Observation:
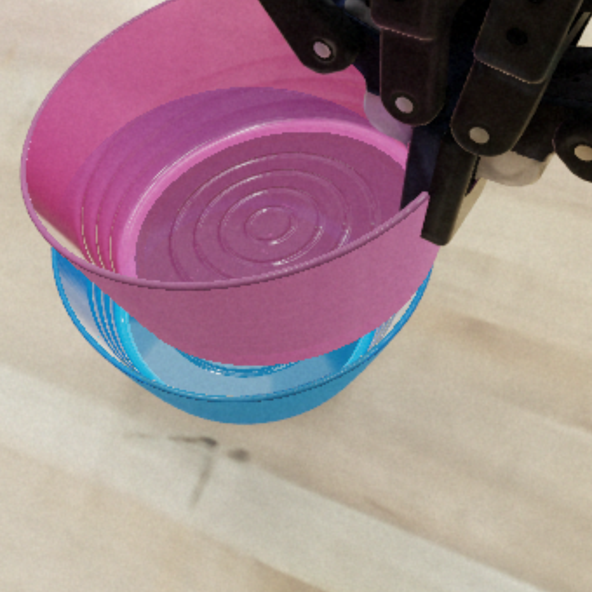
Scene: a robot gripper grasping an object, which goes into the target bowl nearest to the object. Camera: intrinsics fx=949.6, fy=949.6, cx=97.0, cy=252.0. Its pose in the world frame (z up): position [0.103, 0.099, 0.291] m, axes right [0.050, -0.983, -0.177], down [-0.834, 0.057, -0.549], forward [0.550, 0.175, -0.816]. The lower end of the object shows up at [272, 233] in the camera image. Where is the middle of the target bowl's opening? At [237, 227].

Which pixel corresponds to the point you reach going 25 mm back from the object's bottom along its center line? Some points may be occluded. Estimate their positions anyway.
[254, 173]

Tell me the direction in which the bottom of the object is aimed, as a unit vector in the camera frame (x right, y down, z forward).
[0.33, 0.64, 0.69]

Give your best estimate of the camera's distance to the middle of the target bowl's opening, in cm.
30.1 cm

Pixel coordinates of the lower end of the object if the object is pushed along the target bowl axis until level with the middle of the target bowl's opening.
[274, 259]

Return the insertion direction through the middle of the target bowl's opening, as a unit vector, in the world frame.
[0.00, 0.00, -1.00]

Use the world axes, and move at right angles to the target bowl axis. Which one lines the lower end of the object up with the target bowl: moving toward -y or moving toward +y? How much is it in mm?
11 mm +y

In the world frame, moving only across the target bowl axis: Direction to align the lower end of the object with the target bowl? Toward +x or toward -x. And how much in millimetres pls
13 mm +x

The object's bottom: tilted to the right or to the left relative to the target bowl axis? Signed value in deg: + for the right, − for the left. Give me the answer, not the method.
9.4

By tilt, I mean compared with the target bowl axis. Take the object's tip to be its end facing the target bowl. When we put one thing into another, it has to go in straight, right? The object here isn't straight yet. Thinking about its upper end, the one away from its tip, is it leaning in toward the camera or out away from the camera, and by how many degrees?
Out away from the camera, 8.2 degrees.

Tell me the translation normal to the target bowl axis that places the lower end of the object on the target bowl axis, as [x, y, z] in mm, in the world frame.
[12.6, 10.6, 0.0]

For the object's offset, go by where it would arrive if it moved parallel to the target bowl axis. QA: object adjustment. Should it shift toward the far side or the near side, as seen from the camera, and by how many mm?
Far side, 13 mm

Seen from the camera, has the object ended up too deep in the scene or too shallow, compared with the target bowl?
Too shallow

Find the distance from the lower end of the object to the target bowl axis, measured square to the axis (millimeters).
16

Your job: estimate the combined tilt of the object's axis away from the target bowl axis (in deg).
12.5
